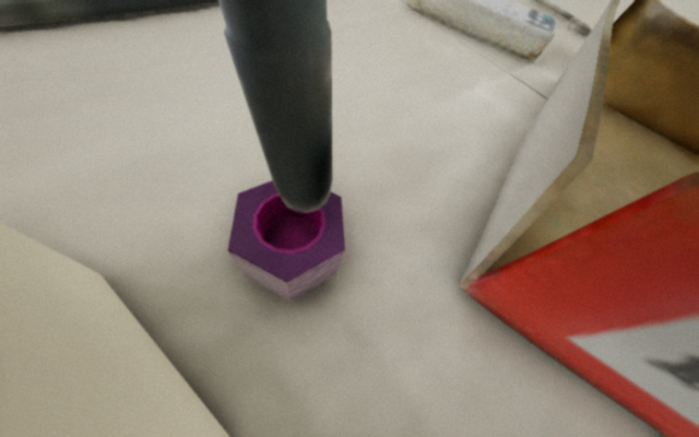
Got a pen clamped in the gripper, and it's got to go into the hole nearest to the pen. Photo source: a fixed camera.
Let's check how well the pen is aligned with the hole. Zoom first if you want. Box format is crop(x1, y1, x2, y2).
crop(130, 0, 510, 380)
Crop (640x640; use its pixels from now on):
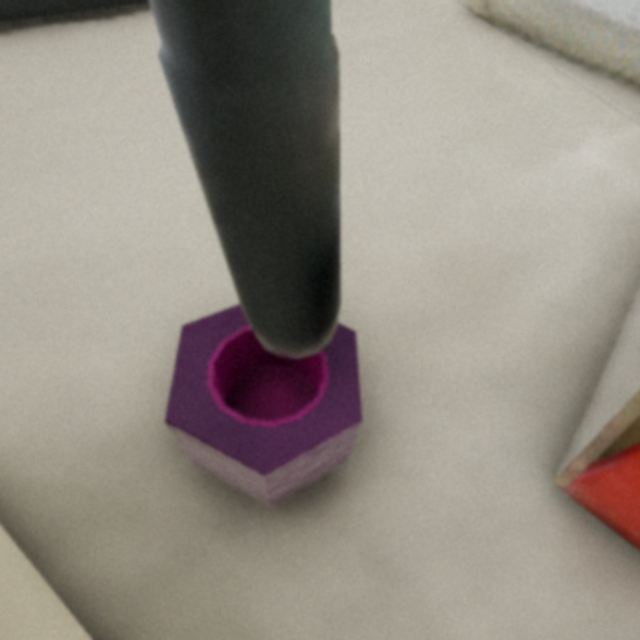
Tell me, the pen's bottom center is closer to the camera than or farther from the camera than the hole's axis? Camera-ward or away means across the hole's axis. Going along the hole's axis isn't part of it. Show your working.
Bottom at (296, 327), hole at (269, 370)
Gap along the axis ≈ 12.0 mm
Pushed straight in, it lands at (296, 362)
Its miss has a component of 7.7 px farther from the camera
Scale that way ≈ 4.32 px/mm
Offset = 7.7 / 4.32 = 1.8 mm
Answer: Farther
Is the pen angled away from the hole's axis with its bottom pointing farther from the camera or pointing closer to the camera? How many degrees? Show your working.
Bottom at (296, 327)
30 mm back along its center line: (271, 173)
If it were straight, that would be at (299, 178)
The difference has a component of 5.1 px farther from the camera
At about 5.57 px/mm, that's 5.1 / 5.57 = 0.9 mm
Its top leans asin(0.9 / 30) = 2° that way, so its bottom points closer to the camera
Answer: 2 degrees closer
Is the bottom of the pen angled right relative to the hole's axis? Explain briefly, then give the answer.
Bottom at (296, 327)
30 mm back along its center line: (271, 173)
If it were straight, that would be at (299, 178)
The difference has a component of 28.2 px left
At about 8.81 px/mm, that's 28.2 / 8.81 = 3.2 mm
Its top leans asin(3.2 / 30) = 6° that way, so its bottom points right
Answer: Yes
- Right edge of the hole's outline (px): (323, 368)
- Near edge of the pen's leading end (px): (298, 362)
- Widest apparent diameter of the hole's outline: 111 px
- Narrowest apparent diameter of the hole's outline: 92 px
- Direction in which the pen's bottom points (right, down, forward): [-0.05, 0.52, 0.86]
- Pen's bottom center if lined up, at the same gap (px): (266, 336)
